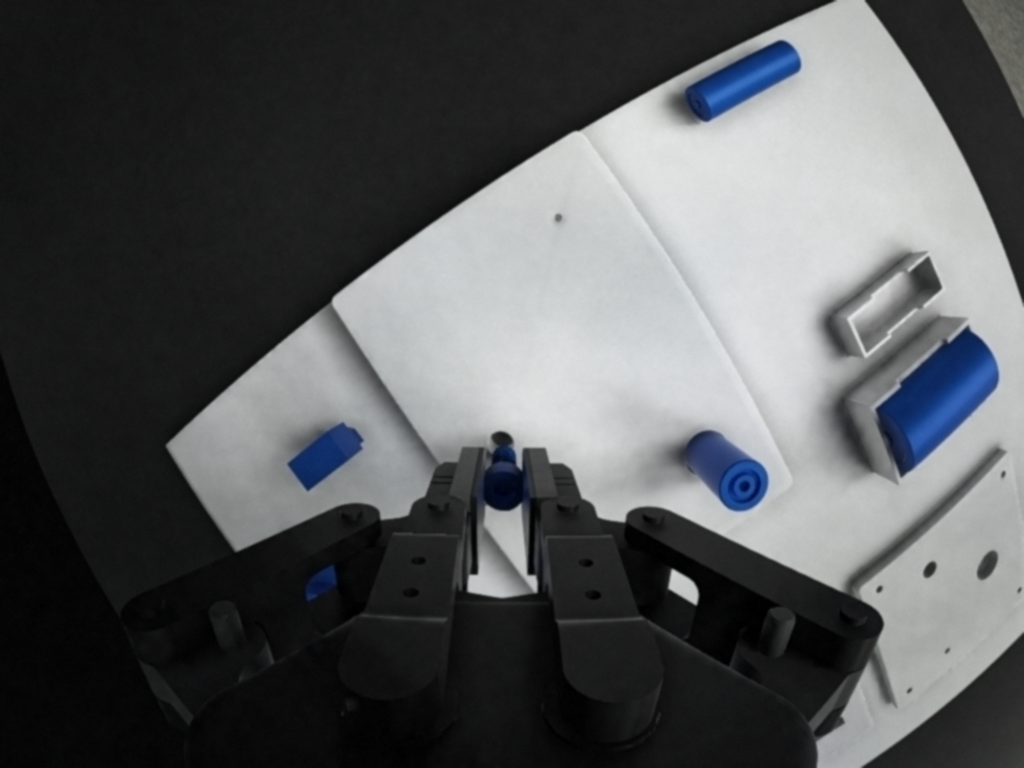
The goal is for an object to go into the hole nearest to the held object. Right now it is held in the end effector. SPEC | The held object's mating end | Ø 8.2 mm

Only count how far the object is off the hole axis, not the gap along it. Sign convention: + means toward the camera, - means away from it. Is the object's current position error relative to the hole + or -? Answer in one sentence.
The error is -.

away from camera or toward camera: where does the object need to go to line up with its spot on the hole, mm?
toward camera, 3.1 mm

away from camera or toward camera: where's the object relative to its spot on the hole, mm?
away from camera, 3.1 mm

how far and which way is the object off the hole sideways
2.3 mm right

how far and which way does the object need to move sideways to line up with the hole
2.3 mm left

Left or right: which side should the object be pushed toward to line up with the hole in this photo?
left

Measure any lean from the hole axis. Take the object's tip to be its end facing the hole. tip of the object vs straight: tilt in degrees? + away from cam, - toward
-4°

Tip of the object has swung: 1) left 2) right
1

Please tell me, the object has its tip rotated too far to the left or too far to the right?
Too far to the left.
